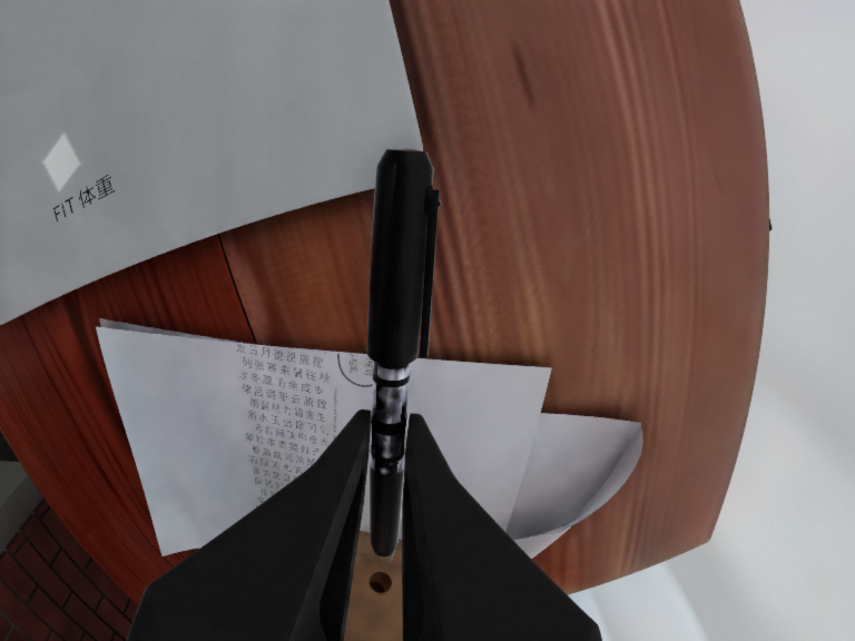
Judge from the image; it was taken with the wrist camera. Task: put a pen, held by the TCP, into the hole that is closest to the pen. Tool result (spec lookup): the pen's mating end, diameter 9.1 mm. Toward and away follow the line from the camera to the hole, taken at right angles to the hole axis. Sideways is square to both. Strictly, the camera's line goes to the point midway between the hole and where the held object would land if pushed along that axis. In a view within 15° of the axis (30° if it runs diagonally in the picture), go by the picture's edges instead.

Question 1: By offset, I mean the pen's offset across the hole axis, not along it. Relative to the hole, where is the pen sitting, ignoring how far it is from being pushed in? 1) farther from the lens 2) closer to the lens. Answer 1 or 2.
2

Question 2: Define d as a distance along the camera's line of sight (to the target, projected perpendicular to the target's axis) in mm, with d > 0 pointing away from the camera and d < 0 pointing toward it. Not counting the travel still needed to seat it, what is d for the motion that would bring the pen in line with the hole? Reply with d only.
1.5

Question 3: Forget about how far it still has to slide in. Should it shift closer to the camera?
No

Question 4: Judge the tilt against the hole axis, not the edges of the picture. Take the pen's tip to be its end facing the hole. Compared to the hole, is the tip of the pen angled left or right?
Right.

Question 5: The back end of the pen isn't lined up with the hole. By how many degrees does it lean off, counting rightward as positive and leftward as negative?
-16°

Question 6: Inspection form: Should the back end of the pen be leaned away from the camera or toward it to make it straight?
The back end should be leaned 9° toward the camera.

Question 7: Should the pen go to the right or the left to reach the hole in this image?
The right

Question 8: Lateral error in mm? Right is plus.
-2.1 mm

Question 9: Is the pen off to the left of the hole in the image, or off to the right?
It's off to the left.
